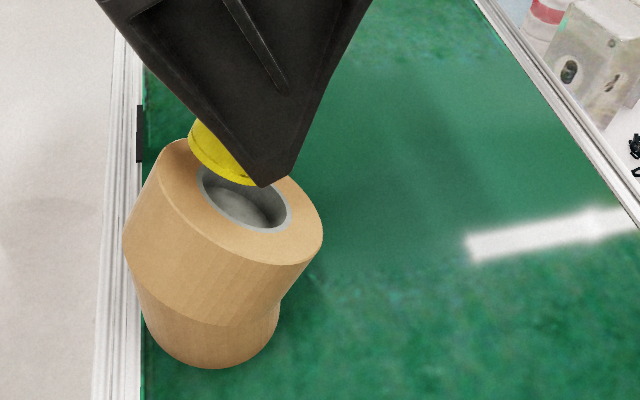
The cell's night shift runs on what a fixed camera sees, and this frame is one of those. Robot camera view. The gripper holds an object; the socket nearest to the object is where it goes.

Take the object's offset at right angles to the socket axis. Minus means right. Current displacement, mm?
11.8 mm
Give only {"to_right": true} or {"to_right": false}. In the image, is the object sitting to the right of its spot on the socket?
{"to_right": false}
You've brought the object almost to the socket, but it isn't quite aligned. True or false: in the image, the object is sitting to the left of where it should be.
True
